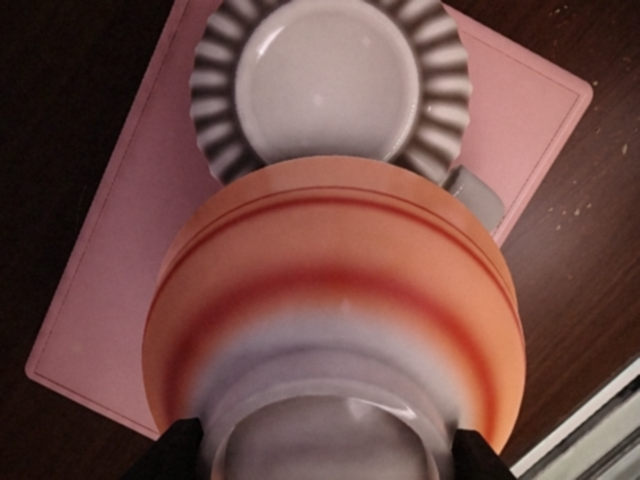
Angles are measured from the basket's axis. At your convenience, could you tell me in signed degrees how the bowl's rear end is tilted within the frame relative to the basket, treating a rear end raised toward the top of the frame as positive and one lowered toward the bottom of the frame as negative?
-8°
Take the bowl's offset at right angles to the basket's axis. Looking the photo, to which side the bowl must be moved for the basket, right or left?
Left
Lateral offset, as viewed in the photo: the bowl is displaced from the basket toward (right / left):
Right
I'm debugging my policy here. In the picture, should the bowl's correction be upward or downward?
Upward
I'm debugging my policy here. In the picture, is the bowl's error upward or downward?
Downward
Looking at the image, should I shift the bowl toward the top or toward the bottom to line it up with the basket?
Shift it toward the top of the image.
